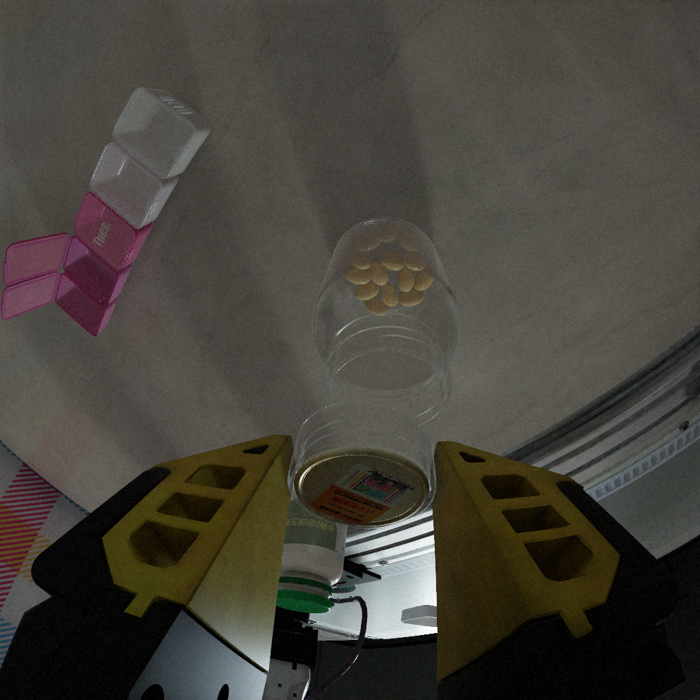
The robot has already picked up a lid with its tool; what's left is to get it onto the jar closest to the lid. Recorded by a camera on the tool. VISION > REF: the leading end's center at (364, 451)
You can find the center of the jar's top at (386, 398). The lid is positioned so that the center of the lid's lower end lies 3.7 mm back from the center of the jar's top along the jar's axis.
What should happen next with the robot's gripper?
Swing the lid's tail end 3 degrees farther from the camera, pivoting on its leading end. Shift the lid 6 mm right and 18 mm closer to the camera. Then push it straight on.
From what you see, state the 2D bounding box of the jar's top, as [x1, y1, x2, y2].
[322, 345, 450, 440]
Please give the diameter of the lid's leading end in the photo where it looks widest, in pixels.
136
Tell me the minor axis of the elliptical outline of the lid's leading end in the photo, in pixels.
90
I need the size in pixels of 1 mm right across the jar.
3.9
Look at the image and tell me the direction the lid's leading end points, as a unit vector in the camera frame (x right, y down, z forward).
[0.08, -0.53, 0.84]
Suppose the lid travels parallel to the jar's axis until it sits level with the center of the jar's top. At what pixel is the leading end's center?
(364, 441)
